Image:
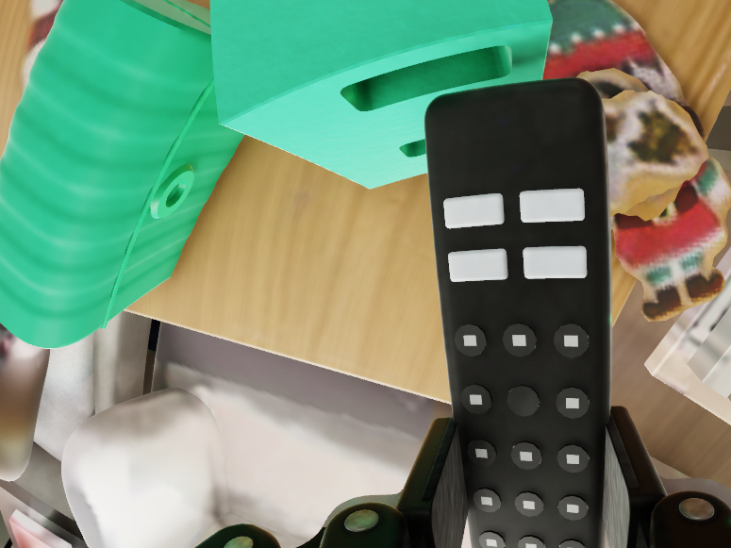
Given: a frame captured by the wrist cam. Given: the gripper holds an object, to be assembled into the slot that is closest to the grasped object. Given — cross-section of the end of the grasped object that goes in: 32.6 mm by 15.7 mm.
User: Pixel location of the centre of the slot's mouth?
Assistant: (428, 78)
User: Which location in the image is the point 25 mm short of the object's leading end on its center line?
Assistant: (522, 214)
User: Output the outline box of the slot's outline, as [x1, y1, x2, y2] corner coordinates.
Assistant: [335, 43, 511, 113]
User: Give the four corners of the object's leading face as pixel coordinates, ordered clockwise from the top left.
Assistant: (424, 94), (590, 72), (597, 93), (454, 109)
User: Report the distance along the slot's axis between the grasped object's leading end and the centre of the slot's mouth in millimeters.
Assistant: 8.0 mm
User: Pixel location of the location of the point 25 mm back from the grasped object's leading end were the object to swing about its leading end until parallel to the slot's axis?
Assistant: (542, 211)
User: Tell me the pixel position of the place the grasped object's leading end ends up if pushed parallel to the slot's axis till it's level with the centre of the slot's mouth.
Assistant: (505, 55)
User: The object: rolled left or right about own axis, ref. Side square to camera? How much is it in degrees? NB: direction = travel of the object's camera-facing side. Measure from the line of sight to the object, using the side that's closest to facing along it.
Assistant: 13° left
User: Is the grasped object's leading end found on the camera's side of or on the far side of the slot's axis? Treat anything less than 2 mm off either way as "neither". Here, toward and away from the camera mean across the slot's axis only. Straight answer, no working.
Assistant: camera's side
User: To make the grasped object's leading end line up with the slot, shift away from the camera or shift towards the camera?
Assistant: away
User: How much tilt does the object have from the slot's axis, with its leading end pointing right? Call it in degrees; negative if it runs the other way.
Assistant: 8
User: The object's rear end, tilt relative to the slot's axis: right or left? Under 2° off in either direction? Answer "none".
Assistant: left
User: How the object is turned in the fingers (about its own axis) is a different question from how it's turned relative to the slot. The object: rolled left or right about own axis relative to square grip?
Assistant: left
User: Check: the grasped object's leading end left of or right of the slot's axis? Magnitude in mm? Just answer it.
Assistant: 15.4 mm right
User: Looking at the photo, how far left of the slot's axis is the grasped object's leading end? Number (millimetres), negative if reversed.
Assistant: -15.4
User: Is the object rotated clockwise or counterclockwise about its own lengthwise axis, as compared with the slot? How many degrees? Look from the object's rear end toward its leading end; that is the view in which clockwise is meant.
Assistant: 15° counterclockwise
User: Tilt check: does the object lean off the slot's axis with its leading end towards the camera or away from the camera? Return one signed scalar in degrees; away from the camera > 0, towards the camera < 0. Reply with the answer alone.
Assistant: -5
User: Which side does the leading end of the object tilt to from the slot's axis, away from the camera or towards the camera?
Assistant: towards
